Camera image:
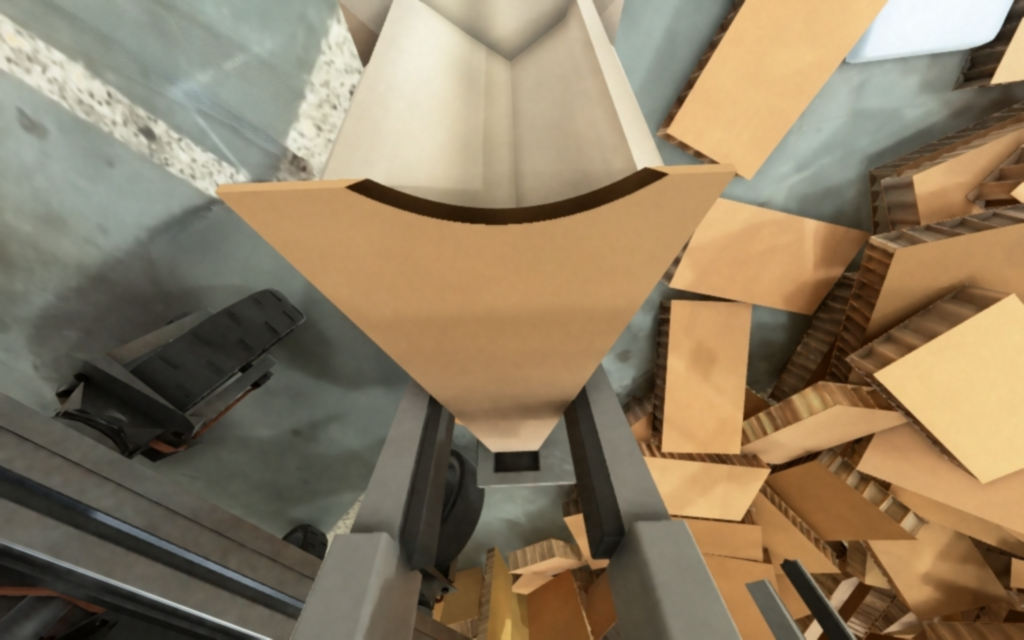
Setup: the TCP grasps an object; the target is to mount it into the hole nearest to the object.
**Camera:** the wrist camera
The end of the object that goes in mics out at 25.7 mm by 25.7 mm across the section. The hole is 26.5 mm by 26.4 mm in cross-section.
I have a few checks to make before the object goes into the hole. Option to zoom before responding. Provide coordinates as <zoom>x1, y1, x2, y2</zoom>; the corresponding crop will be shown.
<zoom>440, 340, 600, 500</zoom>
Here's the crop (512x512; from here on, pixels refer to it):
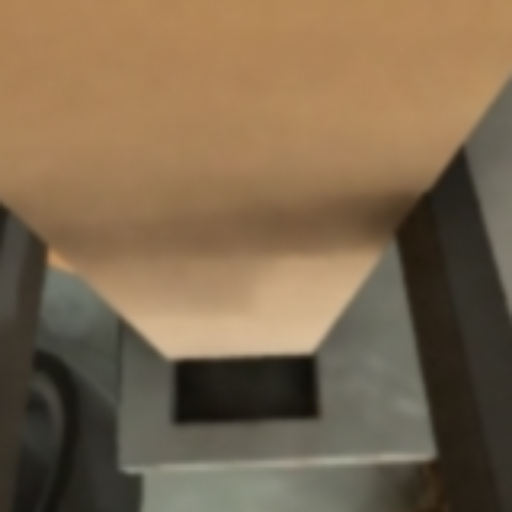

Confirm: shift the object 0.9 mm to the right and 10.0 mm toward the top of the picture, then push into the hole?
No. That move goes the wrong way. Tilt the object's rear end 4° toward the top of the picture, pivoting on its leading end. Move the object 0.9 mm to the right and 10.0 mm toward the bottom of the picture. Then slide it straight in.

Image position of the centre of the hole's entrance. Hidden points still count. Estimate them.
(242, 339)

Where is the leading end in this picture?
(237, 280)

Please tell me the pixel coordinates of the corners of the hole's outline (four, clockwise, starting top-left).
(169, 267), (309, 261), (322, 418), (170, 424)

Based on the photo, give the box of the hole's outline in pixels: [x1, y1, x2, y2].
[169, 261, 322, 424]

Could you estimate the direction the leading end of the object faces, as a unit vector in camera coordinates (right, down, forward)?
[0.02, 0.47, 0.88]

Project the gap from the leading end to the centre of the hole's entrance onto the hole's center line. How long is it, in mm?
Can't tell exactly when looking along the axis: probably 0 to 18 mm. A side view would help.

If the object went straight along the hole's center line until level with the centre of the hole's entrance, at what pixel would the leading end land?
(237, 282)

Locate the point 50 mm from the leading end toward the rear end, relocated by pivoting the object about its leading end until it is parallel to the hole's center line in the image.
(231, 200)

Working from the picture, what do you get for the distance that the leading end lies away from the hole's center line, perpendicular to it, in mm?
10.0 mm
